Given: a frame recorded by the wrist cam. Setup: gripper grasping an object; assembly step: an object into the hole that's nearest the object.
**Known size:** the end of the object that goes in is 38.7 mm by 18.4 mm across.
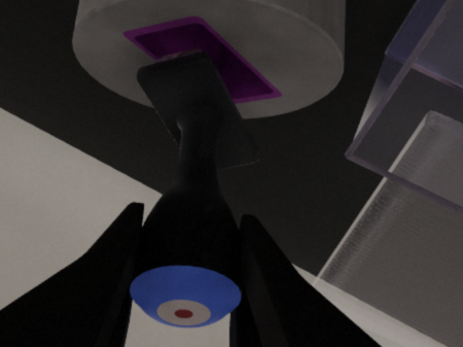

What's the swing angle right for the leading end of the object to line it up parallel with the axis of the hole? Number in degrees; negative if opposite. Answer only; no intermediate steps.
1

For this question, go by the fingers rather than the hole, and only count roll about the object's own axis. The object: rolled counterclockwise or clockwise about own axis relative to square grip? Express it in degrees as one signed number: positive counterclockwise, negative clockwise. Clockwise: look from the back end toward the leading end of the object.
28

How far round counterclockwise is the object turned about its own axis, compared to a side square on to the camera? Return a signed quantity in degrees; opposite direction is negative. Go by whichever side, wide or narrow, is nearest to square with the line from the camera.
25

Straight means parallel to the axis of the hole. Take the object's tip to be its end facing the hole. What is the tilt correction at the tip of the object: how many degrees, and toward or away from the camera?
20° toward the camera

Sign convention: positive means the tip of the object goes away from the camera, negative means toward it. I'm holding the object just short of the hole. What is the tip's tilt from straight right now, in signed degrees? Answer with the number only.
20

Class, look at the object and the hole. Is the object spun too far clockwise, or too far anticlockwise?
clockwise

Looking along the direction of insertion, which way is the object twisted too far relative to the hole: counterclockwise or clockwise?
clockwise

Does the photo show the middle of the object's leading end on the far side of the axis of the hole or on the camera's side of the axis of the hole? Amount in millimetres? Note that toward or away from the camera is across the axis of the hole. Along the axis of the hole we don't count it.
Far side, 3.6 mm

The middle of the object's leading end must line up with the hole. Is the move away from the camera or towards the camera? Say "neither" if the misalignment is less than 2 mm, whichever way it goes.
Towards

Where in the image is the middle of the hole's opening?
x=207, y=66

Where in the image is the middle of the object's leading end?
x=203, y=97

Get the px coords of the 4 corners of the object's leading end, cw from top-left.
x=153, y=56, x=201, y=44, x=247, y=134, x=204, y=143

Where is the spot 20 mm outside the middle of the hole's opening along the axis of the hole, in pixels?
x=200, y=139

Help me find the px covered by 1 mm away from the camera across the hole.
1.8

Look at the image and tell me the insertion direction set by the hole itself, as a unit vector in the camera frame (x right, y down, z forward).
[0.08, -0.92, 0.38]

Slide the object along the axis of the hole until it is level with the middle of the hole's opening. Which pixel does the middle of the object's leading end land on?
x=205, y=72

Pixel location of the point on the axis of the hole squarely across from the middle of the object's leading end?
x=205, y=92

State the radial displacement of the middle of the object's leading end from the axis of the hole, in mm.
3.6 mm
